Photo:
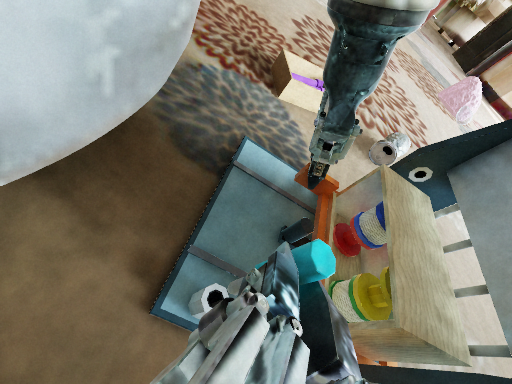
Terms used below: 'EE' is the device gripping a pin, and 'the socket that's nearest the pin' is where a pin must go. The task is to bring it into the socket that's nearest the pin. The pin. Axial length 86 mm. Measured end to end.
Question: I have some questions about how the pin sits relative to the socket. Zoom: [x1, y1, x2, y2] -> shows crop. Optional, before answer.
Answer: [170, 240, 270, 340]
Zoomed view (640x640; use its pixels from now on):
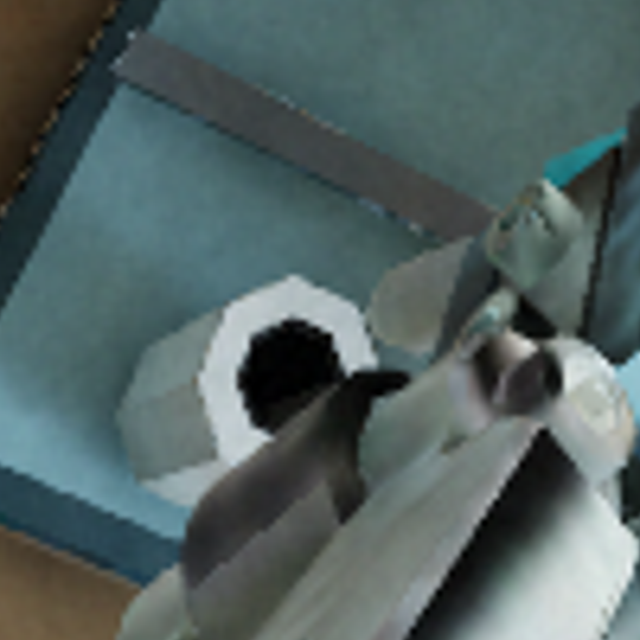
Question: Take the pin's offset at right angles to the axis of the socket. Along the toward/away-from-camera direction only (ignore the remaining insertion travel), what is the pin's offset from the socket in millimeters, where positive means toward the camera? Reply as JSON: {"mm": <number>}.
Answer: {"mm": -3.1}
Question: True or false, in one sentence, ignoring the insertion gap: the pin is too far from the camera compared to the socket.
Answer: True, it is too far from the camera.
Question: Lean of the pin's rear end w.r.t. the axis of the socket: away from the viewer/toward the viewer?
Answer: Away
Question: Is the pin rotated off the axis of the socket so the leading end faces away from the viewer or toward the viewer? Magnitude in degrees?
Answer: 7° toward
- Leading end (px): [386, 316]
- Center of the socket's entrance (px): [292, 378]
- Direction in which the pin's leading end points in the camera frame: [-0.57, 0.45, 0.68]
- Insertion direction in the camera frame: [-0.47, 0.47, 0.74]
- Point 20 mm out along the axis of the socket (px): [354, 353]
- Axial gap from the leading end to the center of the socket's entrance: 24.2 mm
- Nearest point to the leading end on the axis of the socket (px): [369, 347]
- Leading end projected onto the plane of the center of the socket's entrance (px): [309, 349]
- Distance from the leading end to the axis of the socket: 3.8 mm
